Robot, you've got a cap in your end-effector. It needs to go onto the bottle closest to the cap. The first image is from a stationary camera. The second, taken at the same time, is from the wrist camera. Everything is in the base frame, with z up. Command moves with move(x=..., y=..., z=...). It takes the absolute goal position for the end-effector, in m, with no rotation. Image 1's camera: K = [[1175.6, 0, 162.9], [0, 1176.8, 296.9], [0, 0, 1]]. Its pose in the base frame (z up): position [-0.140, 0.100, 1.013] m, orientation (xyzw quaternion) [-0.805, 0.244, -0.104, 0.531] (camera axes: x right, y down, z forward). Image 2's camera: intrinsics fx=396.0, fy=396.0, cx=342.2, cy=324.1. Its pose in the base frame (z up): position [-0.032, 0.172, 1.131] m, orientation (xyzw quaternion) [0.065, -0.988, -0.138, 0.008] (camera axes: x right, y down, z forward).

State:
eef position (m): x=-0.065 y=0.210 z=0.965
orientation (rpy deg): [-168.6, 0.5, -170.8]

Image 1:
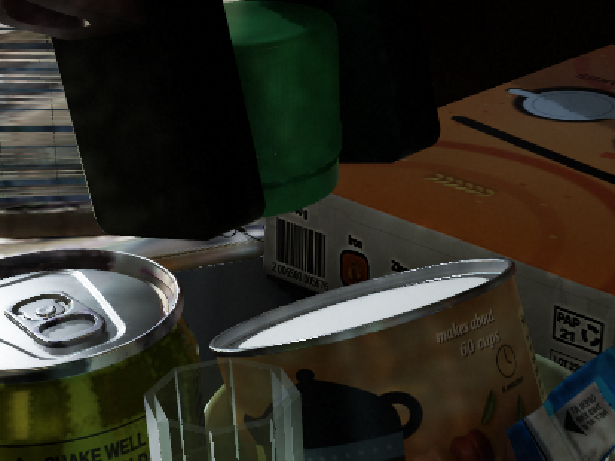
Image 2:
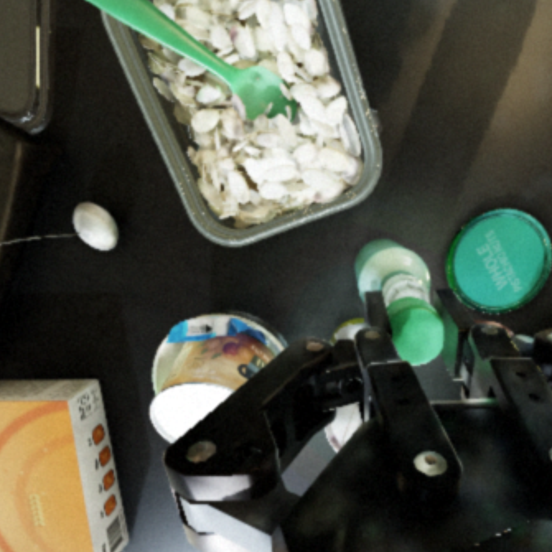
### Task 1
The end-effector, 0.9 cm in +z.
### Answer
move(x=-0.065, y=0.210, z=0.974)

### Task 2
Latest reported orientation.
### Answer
[-168.6, 0.5, -170.8]

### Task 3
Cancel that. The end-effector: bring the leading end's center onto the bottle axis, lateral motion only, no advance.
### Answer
move(x=-0.071, y=0.208, z=0.965)
